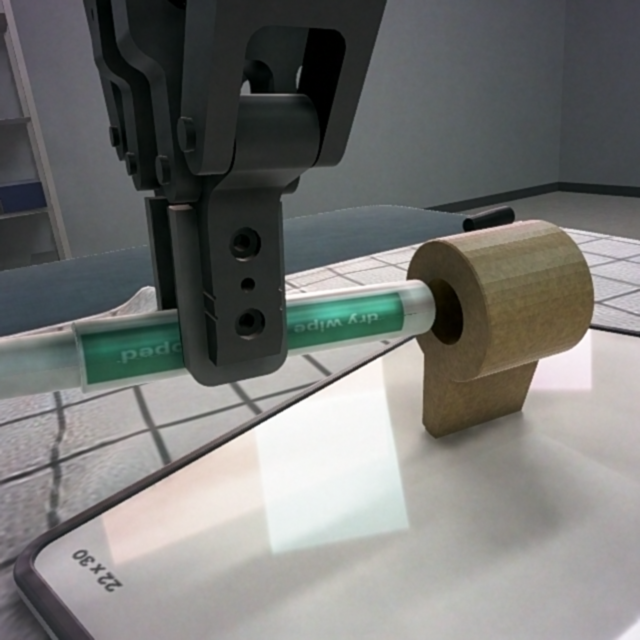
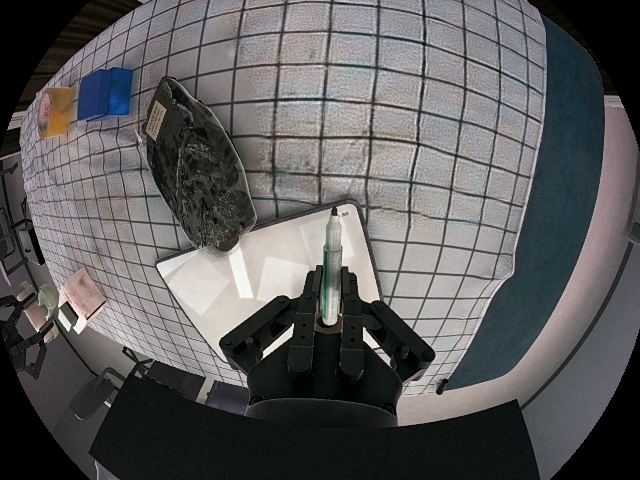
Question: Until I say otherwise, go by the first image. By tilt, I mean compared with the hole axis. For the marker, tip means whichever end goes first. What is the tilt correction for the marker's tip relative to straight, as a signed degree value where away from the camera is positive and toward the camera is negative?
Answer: -6.5°

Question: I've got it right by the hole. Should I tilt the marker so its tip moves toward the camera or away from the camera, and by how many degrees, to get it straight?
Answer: Tip toward the camera, 6.5°

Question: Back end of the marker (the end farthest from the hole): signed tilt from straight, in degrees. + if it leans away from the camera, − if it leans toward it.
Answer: -6.5°

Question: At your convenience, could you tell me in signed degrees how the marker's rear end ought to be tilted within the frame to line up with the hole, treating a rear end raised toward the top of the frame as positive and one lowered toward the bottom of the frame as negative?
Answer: -3.9°

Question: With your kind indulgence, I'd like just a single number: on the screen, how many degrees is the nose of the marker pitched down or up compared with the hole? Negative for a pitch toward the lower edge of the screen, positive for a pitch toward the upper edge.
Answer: -3.9°

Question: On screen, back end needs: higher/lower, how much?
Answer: Lower, 3.9°

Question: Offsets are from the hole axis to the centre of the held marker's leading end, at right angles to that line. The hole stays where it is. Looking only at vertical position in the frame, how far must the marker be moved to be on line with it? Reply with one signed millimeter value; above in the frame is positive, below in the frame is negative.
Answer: -2.9 mm

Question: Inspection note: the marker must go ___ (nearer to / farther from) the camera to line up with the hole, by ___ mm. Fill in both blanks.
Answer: Nearer to, 2.6 mm
